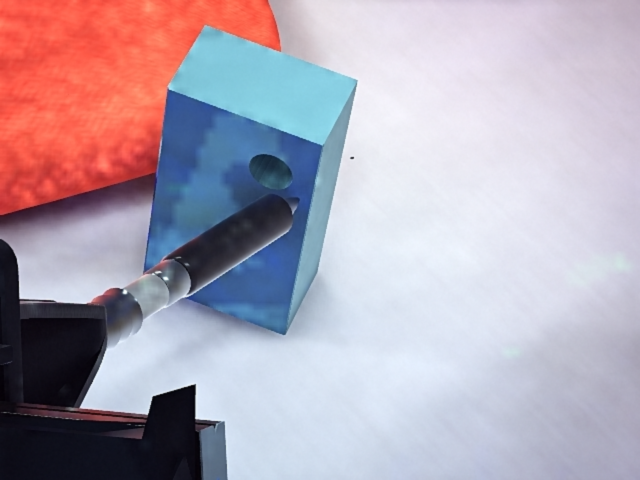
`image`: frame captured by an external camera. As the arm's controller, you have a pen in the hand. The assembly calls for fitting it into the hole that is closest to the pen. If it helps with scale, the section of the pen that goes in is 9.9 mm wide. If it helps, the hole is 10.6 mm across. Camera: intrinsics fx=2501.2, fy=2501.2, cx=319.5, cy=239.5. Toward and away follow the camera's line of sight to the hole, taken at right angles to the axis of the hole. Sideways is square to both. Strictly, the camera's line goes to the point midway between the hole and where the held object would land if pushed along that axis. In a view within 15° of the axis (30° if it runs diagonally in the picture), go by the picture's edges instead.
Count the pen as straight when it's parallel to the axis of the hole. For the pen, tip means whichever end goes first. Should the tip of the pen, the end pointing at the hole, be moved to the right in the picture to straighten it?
No
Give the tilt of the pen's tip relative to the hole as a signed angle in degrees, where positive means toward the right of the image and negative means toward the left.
+17°
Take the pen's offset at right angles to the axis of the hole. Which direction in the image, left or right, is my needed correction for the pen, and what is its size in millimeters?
Left, 8.5 mm
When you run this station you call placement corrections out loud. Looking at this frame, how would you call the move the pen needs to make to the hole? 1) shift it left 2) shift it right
1
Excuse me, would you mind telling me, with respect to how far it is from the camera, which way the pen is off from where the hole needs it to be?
Too far from the camera
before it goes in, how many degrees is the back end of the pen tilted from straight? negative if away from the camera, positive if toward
+15°
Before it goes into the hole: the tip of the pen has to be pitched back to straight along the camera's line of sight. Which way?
Toward the lens
